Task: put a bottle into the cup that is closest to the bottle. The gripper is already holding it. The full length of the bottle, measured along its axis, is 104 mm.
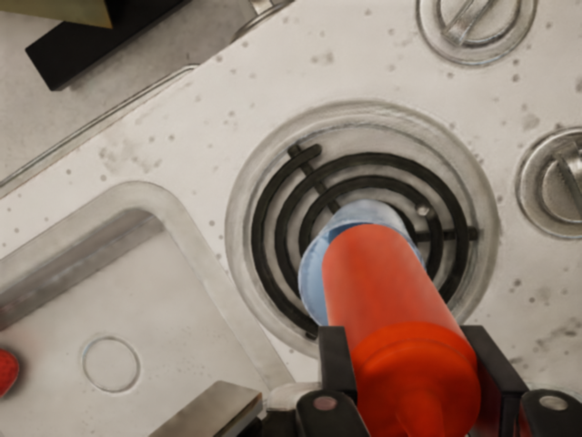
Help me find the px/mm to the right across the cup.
2.7
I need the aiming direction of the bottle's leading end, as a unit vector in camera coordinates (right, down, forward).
[-0.01, -0.27, 0.96]
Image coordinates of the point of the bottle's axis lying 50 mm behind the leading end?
(390,329)
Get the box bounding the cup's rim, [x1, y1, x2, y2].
[300, 222, 424, 339]
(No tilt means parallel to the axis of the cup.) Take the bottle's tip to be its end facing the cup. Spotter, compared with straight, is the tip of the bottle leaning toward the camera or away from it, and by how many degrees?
Toward the camera, 4°
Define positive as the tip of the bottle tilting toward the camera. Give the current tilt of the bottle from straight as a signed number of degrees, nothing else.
4
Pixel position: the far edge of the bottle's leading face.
(365,310)
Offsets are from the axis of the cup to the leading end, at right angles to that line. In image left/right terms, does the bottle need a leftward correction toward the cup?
Yes
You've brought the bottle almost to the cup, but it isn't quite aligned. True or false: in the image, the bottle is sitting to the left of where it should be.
False
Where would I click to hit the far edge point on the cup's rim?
(359,340)
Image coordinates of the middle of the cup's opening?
(361,282)
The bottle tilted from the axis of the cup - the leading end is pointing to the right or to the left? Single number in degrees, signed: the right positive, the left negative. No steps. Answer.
-8
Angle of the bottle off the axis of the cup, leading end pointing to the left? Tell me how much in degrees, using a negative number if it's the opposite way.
8
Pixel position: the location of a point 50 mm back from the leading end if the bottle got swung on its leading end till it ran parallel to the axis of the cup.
(366,316)
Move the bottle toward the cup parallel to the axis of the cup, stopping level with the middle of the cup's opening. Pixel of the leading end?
(368,259)
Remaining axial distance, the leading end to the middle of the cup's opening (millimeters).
10.6 mm
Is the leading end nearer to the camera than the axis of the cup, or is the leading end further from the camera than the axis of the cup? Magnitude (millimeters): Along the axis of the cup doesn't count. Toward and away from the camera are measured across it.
nearer, 9.0 mm
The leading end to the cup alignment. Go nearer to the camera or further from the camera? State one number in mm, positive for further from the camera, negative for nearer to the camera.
9.0
